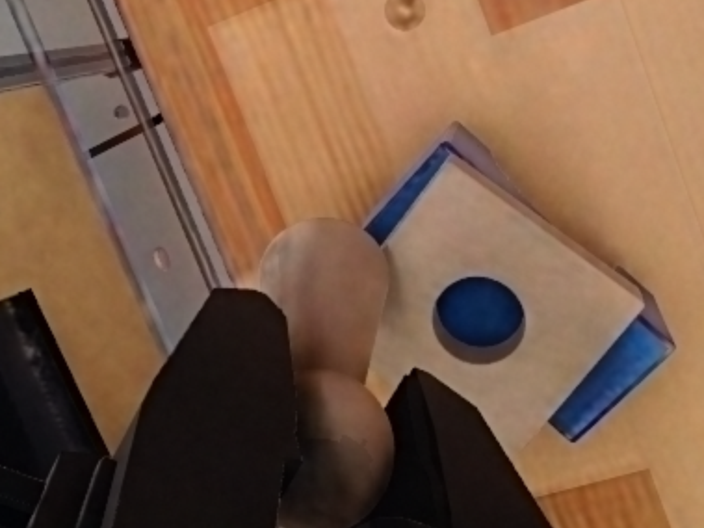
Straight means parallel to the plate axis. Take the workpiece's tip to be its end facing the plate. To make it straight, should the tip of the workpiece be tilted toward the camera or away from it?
The tip should be tilted 3° away from the camera.

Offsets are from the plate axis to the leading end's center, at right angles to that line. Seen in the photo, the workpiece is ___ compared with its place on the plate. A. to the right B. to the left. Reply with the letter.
B

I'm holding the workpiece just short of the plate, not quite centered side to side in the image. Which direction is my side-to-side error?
Leftward.

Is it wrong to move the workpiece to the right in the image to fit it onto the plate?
No

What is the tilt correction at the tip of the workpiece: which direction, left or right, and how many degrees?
Right, 13°

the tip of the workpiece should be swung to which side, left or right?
right
